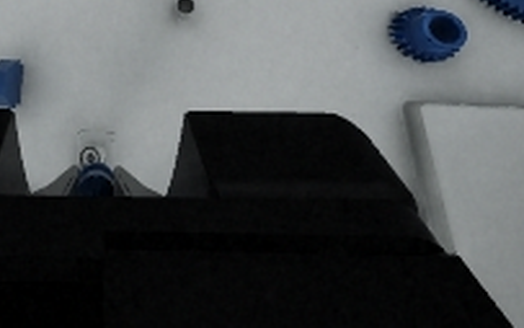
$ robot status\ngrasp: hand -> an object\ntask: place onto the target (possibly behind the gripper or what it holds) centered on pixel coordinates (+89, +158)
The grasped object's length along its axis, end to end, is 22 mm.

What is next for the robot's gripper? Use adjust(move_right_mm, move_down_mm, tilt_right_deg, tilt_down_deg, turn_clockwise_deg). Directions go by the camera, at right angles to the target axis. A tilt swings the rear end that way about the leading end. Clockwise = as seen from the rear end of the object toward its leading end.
adjust(-6.7, -5.2, -10, -5, 0)
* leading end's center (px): (96,183)
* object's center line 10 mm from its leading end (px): (96,192)

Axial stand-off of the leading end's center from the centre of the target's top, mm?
Unclear from nearly end-on: roughly 5 to 26 mm. A side view would help.
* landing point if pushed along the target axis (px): (105,173)
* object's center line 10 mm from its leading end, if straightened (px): (91,189)
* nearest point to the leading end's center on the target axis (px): (78,166)
